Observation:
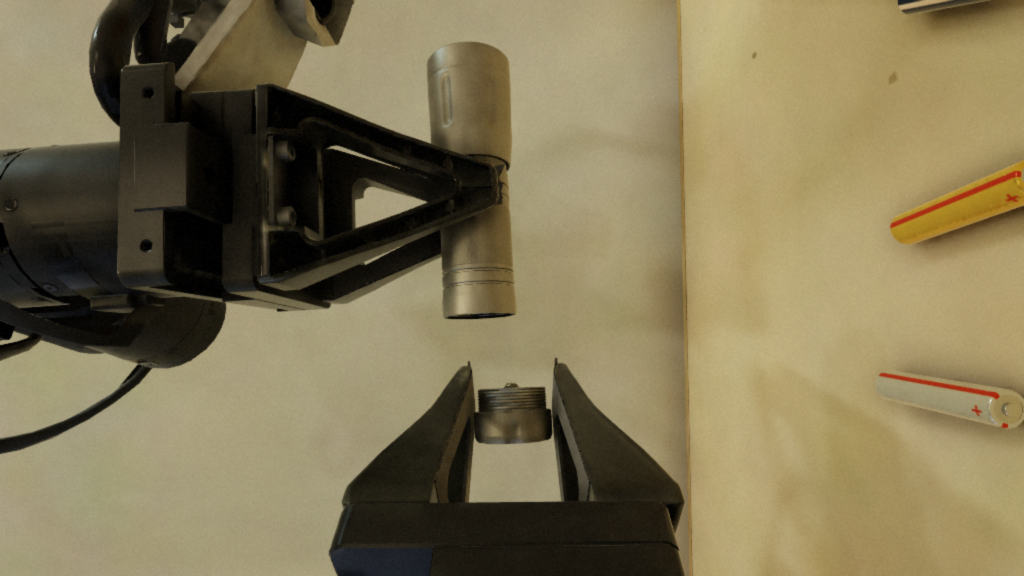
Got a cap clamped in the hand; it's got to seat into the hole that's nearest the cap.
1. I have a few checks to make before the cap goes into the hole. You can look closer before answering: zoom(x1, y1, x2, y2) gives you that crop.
zoom(400, 270, 640, 510)
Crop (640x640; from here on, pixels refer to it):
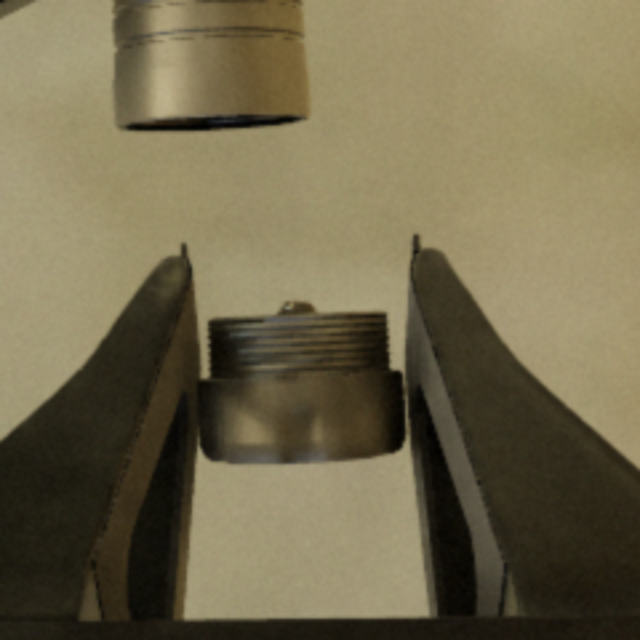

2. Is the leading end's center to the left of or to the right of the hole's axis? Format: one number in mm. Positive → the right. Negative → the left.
9.8

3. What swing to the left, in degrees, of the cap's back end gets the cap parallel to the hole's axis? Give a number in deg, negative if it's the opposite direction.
-1

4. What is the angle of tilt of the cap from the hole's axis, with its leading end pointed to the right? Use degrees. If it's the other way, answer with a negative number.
1

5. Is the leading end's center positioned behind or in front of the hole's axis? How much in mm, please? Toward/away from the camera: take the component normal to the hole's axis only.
Hard to tell from this view: somewhere between 11.0 mm in front and 8.0 mm behind. I'd look again from closer, or from another side.

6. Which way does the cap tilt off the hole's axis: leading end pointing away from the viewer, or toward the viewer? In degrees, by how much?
Away, 5 degrees
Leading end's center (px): (297, 300)
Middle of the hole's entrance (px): (213, 123)
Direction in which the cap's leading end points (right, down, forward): [-0.04, -0.98, 0.21]
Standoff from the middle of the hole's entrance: 23.9 mm
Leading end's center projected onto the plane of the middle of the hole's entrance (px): (287, 117)
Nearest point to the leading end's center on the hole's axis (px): (222, 303)
